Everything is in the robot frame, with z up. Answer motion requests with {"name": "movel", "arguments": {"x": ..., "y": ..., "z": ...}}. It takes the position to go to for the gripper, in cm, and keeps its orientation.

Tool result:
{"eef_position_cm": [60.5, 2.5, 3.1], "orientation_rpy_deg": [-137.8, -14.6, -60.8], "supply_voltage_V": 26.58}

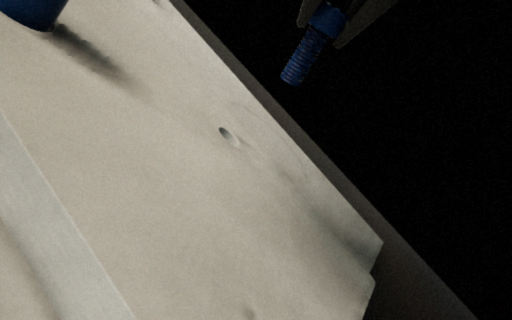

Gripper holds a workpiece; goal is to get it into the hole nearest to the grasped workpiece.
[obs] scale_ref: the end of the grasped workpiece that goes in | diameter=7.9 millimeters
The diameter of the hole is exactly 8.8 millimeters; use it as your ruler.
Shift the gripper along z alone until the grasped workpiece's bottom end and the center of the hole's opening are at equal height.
{"name": "movel", "arguments": {"x": 60.5, "y": 2.5, "z": 0.1}}
